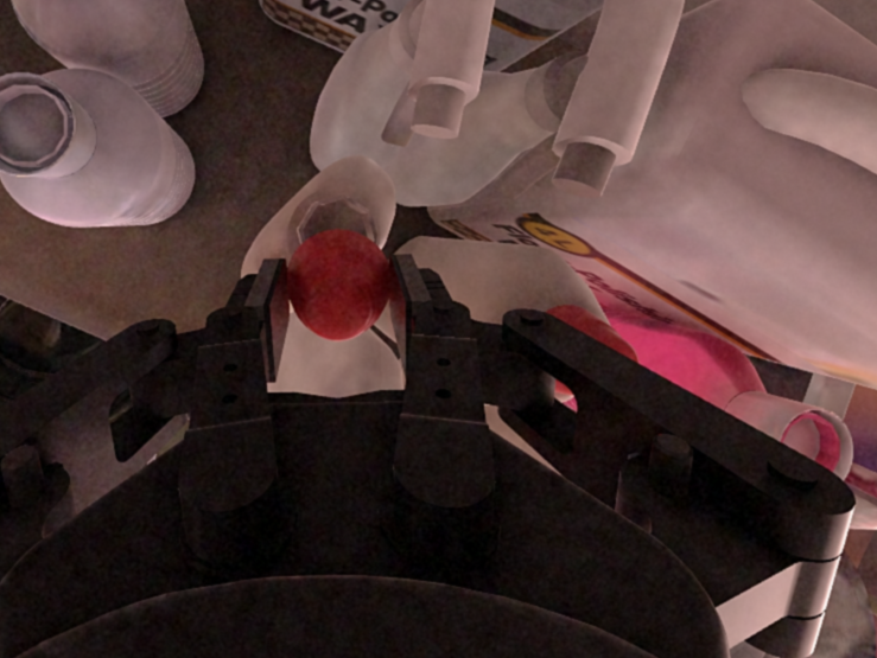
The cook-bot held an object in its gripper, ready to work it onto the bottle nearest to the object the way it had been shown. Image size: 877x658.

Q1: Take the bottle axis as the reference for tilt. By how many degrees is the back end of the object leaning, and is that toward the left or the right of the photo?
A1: 9.5°, toward the left.
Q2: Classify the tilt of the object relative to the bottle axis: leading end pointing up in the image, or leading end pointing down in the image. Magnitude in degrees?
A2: 8.1° up
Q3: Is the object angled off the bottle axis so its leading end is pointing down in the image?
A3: no
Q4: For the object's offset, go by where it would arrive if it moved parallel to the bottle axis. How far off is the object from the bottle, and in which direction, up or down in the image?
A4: 15.0 mm down
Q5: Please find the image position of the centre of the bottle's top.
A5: (339, 234)
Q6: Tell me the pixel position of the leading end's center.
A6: (338, 280)
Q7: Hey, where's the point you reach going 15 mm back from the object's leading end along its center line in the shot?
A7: (338, 293)
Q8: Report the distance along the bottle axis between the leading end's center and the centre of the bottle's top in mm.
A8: Can't tell exactly from nearly end-on: about 1 to 20 mm. A look from the side would settle it.
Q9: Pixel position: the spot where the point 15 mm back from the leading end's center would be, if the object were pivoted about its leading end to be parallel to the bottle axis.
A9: (346, 286)
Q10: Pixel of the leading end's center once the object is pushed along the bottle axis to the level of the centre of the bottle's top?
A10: (334, 277)
